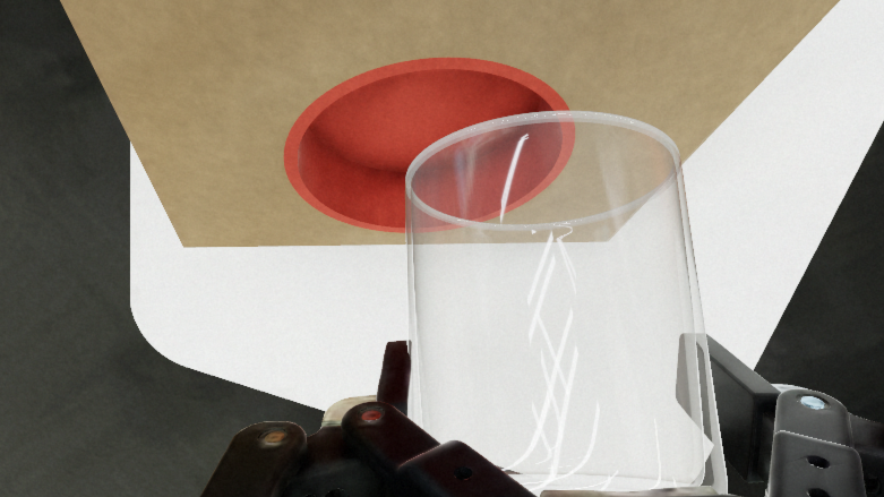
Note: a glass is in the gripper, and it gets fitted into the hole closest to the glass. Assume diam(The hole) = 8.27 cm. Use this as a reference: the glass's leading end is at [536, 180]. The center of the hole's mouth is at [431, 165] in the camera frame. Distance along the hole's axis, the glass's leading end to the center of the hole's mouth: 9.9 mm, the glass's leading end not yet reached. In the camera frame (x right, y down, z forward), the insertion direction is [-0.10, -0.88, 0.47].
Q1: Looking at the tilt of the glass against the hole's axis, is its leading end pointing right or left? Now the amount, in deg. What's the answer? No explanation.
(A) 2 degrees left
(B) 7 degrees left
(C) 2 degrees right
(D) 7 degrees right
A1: D
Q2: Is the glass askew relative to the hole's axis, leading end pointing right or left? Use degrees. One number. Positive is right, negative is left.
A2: +7
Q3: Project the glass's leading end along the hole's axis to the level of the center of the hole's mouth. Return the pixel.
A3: [530, 154]
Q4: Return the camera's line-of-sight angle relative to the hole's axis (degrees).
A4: 55 degrees
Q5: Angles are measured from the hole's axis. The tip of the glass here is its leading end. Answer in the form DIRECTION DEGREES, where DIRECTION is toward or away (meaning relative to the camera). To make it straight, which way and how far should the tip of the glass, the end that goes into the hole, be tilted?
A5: away 8
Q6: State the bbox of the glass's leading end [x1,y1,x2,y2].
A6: [405, 109, 679, 224]
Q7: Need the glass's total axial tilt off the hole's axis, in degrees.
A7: 10 degrees
